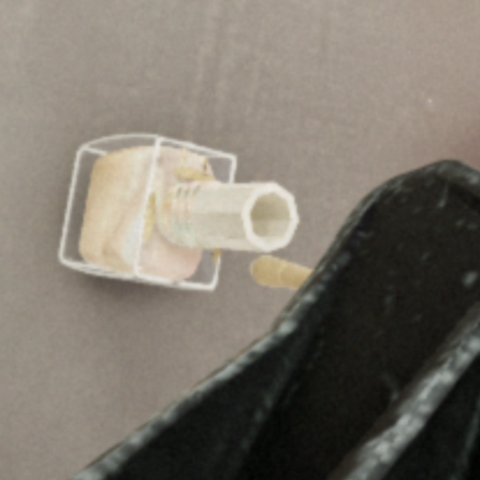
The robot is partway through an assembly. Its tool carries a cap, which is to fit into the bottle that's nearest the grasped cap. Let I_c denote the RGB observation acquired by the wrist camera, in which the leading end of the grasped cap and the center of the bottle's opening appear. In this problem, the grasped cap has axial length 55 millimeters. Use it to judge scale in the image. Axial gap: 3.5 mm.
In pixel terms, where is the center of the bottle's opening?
[270, 217]
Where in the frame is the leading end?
[255, 268]
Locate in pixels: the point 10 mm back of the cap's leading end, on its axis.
[289, 275]
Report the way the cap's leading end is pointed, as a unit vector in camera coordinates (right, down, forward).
[-0.51, -0.02, 0.86]
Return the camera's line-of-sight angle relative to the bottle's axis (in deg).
36
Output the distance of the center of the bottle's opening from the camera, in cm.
13.9 cm
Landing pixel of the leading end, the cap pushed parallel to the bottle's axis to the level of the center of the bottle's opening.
[242, 266]
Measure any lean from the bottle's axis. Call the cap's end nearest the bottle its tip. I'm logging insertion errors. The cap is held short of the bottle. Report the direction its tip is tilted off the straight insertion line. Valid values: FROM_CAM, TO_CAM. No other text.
FROM_CAM
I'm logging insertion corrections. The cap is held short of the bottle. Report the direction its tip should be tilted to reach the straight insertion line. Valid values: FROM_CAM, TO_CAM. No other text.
TO_CAM
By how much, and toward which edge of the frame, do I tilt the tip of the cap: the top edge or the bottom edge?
3° toward the bottom edge
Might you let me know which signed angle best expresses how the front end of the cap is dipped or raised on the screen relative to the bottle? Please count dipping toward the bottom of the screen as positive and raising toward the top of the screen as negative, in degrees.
-3°
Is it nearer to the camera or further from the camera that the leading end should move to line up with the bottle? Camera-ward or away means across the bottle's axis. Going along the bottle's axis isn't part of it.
further
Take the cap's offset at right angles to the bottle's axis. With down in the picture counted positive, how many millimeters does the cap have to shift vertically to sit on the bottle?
-8.0 mm
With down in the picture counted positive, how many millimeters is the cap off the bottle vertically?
8.0 mm
